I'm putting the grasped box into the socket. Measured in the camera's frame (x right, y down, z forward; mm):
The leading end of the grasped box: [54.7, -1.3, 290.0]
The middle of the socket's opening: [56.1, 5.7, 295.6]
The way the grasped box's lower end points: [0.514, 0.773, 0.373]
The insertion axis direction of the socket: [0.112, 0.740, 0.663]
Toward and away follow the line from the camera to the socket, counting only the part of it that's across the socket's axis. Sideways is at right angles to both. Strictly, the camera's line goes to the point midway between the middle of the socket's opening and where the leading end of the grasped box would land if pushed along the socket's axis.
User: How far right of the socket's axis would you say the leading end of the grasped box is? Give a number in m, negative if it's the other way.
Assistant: -0.0005
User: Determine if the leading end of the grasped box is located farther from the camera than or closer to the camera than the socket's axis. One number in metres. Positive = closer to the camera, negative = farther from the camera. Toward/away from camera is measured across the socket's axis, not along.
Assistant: -0.0004
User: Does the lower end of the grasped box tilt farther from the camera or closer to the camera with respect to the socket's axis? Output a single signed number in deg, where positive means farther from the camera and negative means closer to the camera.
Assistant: -11
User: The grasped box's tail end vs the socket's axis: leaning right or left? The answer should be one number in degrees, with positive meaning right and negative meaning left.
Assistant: -27
